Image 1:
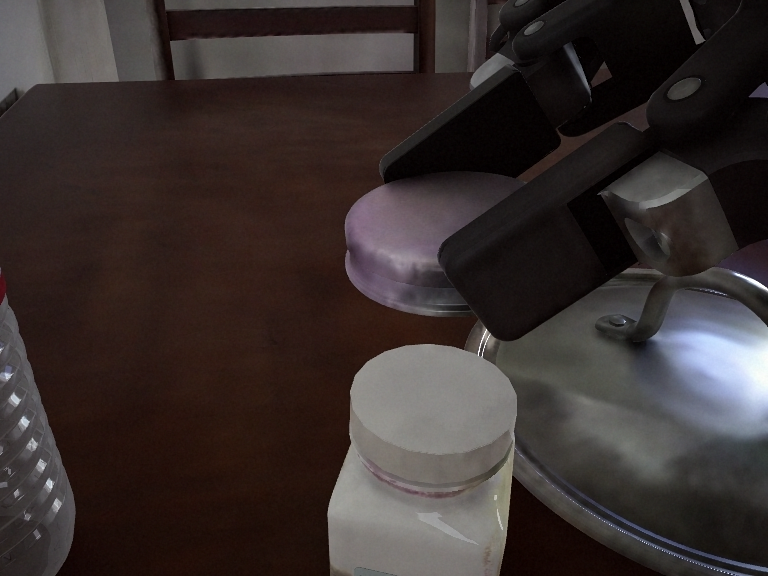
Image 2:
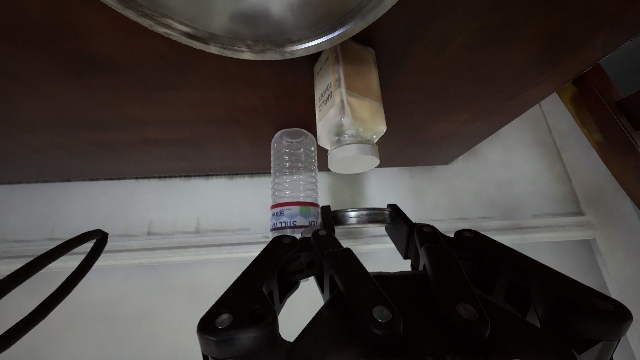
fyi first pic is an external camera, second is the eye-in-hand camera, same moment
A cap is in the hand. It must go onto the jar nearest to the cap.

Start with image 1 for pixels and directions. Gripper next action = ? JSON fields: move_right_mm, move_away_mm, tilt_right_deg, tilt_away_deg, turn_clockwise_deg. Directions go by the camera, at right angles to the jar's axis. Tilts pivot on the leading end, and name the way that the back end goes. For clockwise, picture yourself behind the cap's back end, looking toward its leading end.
{"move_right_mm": -1.8, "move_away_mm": -0.9, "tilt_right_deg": 6, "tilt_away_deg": 0, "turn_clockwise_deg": 0}
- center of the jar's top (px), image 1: [433, 393]
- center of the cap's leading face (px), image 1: [453, 258]
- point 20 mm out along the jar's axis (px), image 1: [439, 321]
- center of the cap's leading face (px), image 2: [358, 210]
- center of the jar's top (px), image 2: [353, 165]
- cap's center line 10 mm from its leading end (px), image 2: [359, 225]
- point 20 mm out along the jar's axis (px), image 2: [356, 190]
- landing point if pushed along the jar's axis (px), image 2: [353, 164]
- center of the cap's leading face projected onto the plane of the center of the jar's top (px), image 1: [441, 391]
